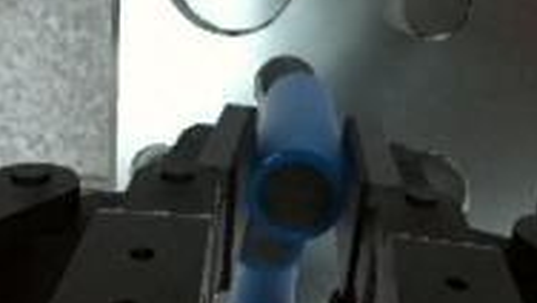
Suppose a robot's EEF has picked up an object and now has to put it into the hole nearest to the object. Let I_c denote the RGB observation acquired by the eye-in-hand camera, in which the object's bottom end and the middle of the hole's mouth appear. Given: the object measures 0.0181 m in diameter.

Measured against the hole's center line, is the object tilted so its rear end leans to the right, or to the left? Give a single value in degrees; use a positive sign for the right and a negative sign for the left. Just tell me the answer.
1
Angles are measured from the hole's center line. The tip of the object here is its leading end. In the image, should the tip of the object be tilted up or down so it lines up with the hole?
down
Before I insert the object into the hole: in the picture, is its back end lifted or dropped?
Dropped
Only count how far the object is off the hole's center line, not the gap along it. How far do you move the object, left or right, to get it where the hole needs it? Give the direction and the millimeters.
4.3 mm left
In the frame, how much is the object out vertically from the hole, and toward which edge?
2.0 mm, toward the bottom edge
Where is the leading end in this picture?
(299, 105)
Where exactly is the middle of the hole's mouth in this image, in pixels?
(286, 88)
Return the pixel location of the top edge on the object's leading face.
(299, 71)
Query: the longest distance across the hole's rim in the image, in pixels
63
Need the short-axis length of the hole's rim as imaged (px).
62
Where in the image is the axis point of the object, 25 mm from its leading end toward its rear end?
(298, 132)
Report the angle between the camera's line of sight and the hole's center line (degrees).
8
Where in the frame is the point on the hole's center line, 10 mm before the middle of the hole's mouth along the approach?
(284, 92)
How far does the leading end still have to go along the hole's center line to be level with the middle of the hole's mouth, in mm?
Can't tell exactly when looking along the axis: roughly 8 to 28 mm. A look from the side would help.
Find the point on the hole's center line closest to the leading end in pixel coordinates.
(283, 97)
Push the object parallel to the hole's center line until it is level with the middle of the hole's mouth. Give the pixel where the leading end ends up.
(300, 95)
